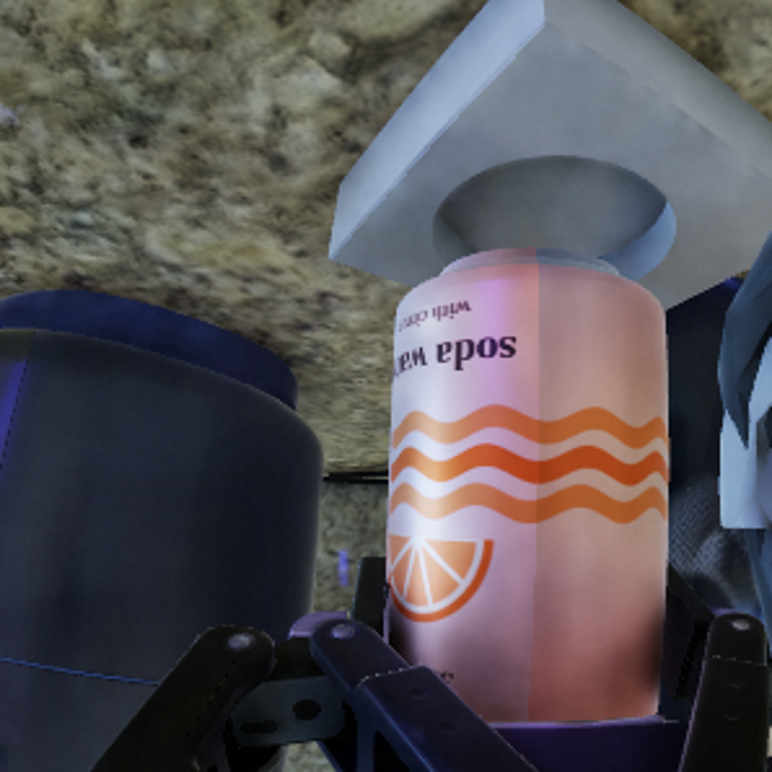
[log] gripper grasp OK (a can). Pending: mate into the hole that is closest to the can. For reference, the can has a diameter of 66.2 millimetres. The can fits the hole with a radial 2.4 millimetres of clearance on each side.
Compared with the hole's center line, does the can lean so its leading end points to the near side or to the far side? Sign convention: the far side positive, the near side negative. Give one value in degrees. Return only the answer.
-13

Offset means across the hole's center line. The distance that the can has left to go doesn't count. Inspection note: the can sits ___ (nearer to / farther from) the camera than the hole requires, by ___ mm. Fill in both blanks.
Nearer to, 16.1 mm

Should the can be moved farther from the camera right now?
Yes

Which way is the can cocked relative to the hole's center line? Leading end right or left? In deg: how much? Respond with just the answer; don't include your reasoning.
right, 1°

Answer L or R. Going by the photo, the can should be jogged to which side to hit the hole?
R

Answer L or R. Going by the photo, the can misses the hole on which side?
L

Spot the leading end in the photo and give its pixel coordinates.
(530, 281)

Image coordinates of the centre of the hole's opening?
(554, 238)

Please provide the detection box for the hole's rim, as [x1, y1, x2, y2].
[431, 156, 675, 299]

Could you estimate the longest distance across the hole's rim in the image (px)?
244 px

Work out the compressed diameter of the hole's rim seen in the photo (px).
144 px

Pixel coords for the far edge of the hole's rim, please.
(554, 300)

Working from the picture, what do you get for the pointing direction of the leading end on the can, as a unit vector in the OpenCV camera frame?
[0.03, -0.99, 0.13]

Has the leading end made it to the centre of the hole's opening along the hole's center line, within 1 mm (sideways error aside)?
no

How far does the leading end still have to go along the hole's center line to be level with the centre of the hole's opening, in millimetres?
24.6 mm

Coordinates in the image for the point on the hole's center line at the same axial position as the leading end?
(557, 311)

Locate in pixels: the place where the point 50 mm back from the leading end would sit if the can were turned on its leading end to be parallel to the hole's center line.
(532, 475)

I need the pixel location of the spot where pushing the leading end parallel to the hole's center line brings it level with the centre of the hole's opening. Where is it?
(528, 204)
